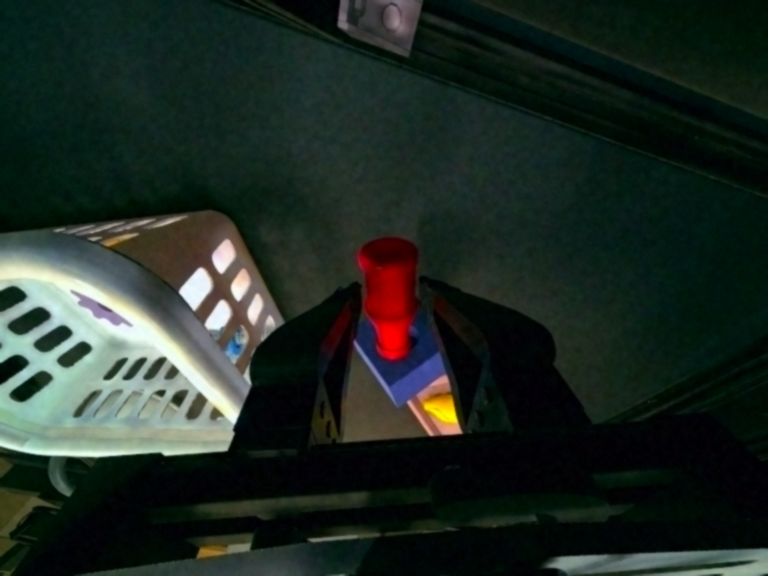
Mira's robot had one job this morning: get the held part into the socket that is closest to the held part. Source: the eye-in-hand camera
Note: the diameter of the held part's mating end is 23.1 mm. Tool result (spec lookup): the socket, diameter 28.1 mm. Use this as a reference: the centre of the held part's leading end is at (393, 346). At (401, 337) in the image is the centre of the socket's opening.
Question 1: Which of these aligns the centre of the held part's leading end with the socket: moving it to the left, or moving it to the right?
right
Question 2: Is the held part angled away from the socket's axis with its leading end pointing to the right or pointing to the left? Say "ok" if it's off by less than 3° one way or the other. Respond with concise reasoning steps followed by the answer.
Leading end at (393, 346)
50 mm back along its center line: (390, 288)
If it were straight, that would be at (373, 291)
The difference has a component of 17.1 px to the right
At about 1.74 px/mm, that's 17.1 / 1.74 = 9.8 mm
Its tail end leans asin(9.8 / 50) = 11° that way, so its leading end points to the left
=> left
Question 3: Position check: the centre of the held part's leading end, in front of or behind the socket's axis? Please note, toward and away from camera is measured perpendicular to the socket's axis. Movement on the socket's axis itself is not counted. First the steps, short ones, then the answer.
Leading end at (393, 346), socket at (401, 337)
Gap along the axis ≈ 12.7 mm
Pushed straight in, it lands at (397, 358)
Its miss has a component of 17.7 px toward the viewer
Scale that way ≈ 1.04 px/mm
Offset = 17.7 / 1.04 = 17.0 mm
=> in front
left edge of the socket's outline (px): (384, 344)
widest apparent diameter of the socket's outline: 37 px
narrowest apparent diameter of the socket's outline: 27 px
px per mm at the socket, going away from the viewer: 1.0
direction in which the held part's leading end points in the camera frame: [0.06, 0.80, 0.60]
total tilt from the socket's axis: 12°
